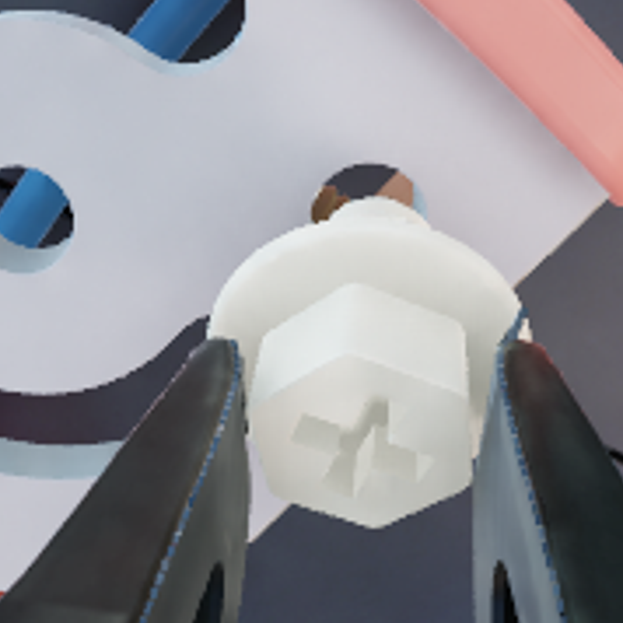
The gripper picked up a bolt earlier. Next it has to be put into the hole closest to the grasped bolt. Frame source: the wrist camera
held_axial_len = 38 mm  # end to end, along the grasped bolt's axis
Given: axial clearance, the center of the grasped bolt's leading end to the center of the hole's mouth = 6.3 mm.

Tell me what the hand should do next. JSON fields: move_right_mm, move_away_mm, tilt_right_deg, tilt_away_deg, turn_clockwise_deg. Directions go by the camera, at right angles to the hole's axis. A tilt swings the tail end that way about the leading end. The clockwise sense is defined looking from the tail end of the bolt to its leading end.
{"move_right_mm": 0.0, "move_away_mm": -0.4, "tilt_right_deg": 11, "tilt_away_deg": -6, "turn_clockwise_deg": 0}
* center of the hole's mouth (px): (368, 218)
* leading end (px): (374, 238)
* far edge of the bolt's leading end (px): (389, 279)
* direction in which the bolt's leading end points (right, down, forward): [0.04, -0.67, 0.74]
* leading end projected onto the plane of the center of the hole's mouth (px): (369, 221)
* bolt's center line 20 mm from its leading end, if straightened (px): (398, 306)
